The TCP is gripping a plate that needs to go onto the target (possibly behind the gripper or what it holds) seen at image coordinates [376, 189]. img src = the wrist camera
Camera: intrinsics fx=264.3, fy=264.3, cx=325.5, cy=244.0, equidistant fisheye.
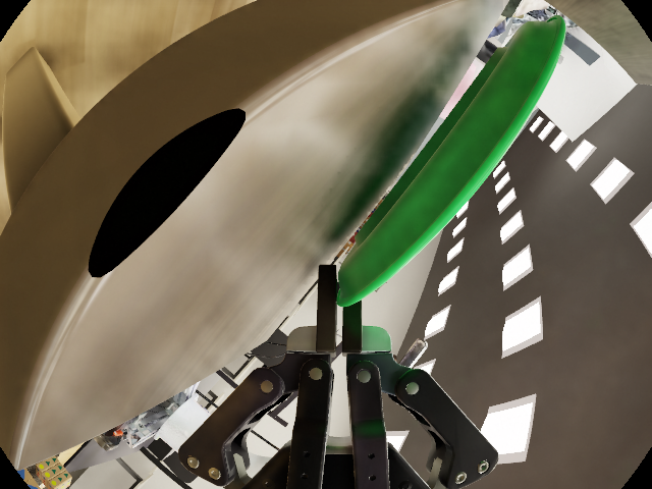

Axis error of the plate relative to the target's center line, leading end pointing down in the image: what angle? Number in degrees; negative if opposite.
-1
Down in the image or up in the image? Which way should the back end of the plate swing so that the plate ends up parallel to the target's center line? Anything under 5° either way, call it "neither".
neither
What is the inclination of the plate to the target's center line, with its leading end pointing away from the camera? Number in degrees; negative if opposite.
-2
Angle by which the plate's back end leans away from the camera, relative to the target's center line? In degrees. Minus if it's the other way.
2
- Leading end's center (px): (427, 142)
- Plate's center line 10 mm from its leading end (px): (443, 155)
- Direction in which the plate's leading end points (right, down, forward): [-0.78, -0.62, 0.07]
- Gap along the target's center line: 6 mm
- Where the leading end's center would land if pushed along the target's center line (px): (417, 135)
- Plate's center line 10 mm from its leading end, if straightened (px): (443, 154)
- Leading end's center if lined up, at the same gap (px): (387, 197)
